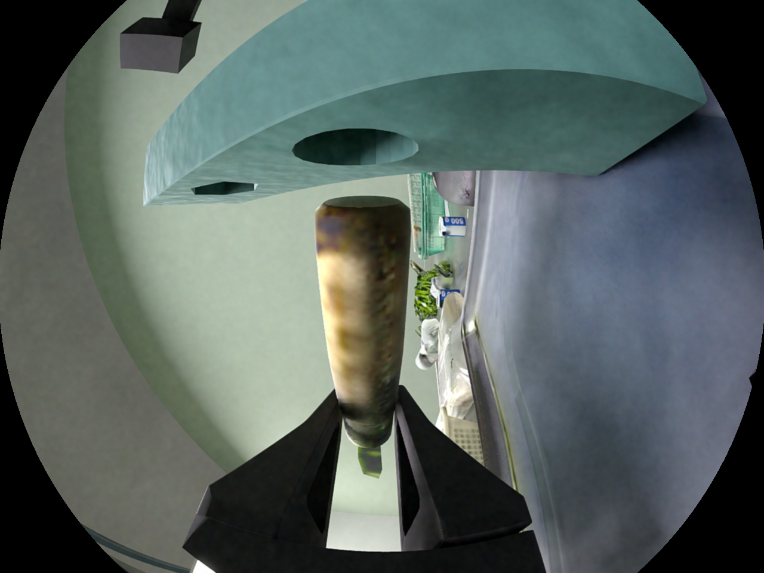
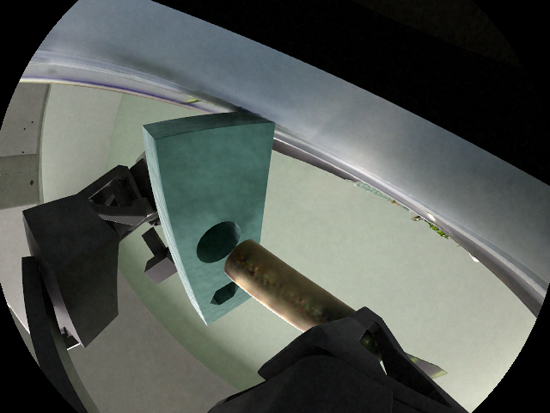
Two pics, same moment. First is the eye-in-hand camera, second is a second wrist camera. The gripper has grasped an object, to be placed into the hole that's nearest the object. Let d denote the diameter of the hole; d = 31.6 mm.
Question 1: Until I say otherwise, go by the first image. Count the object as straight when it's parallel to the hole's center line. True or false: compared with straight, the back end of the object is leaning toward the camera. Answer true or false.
false

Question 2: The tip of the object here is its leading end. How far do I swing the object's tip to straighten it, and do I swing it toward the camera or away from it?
15°, away from the camera

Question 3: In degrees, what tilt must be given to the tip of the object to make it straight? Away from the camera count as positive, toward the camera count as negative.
+15°

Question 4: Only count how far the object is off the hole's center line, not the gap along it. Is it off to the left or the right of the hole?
right

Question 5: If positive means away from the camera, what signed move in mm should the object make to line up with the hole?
-2.6 mm

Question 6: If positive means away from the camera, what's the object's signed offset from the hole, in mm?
+2.6 mm

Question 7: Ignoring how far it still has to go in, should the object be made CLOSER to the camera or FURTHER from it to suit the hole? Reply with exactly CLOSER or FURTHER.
CLOSER
